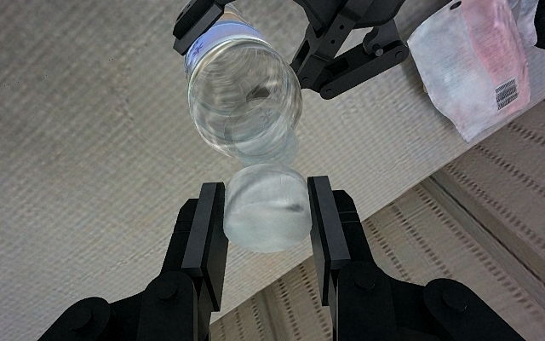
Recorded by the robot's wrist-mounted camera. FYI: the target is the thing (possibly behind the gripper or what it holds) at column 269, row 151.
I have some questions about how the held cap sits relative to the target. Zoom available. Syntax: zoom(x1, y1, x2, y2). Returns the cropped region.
zoom(180, 100, 340, 260)
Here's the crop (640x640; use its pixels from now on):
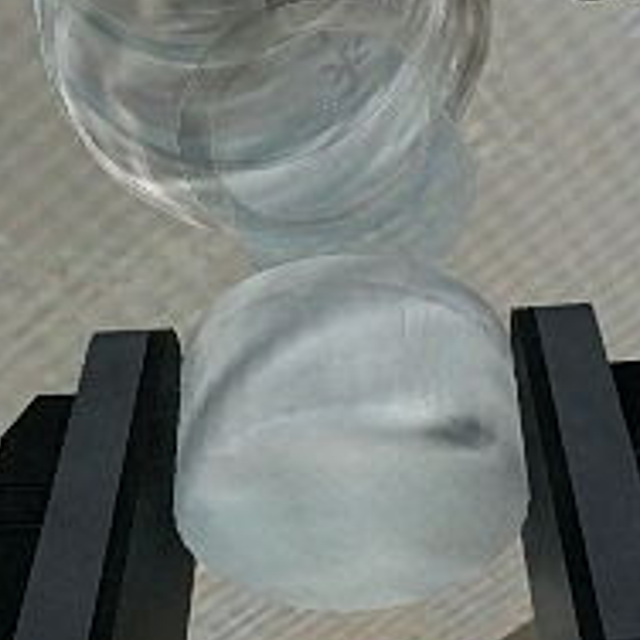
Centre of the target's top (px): (359, 207)
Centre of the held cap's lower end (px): (348, 373)
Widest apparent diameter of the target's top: 250 px
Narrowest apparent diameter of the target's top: 202 px
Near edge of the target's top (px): (318, 106)
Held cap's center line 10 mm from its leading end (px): (352, 462)
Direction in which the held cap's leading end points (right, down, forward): [-0.05, -0.72, 0.70]
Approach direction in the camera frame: [-0.26, -0.58, 0.78]
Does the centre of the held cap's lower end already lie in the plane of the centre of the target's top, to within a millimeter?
No
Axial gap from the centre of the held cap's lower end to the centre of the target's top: 17.2 mm
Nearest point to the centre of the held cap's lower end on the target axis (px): (406, 308)
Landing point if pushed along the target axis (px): (307, 267)
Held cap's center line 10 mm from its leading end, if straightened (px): (377, 447)
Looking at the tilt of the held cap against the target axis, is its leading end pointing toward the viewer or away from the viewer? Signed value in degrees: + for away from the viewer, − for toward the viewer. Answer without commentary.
-5
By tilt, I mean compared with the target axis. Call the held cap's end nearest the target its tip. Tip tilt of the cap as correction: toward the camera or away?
As correction, the tip should be tilted 5° away from the camera.
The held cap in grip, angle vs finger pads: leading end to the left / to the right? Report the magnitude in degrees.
Left, 1°
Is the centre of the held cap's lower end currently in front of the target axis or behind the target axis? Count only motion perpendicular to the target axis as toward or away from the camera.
Behind
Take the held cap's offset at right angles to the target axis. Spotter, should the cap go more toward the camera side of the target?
Yes
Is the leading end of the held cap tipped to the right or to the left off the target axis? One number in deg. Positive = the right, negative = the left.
14
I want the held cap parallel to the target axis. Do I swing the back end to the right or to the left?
Right
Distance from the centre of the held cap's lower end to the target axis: 8.4 mm
